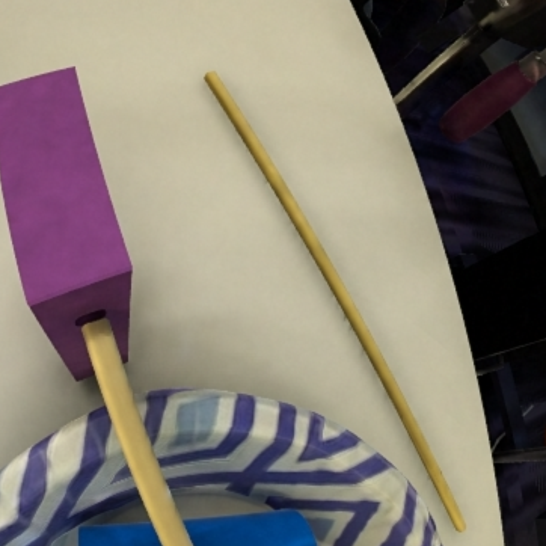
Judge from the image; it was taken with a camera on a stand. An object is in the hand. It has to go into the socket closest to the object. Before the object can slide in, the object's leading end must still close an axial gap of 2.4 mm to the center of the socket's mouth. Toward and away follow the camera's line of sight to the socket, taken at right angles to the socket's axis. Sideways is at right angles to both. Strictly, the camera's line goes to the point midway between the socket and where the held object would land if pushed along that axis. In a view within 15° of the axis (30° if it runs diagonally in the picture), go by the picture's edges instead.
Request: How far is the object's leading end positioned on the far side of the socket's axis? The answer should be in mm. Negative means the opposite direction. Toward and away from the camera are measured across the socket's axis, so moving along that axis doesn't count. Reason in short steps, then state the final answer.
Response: Leading end at (94, 323), socket at (90, 318)
Gap along the axis ≈ 2.4 mm
Pushed straight in, it lands at (90, 311)
Its miss has a component of 6.4 px nearer to the camera
Scale that way ≈ 1.69 px/mm
Offset = 6.4 / 1.69 = 3.8 mm
So: -3.8
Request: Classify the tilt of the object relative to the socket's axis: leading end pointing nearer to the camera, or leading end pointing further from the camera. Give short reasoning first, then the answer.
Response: If it were straight, the object would be seen about 73° from end-on
It's seen about 77° from end-on
Its tail end leans 77 - 73 = 4° further from the camera, so its leading end points nearer to the camera
So: Nearer
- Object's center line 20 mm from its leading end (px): (131, 433)
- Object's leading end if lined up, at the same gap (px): (94, 330)
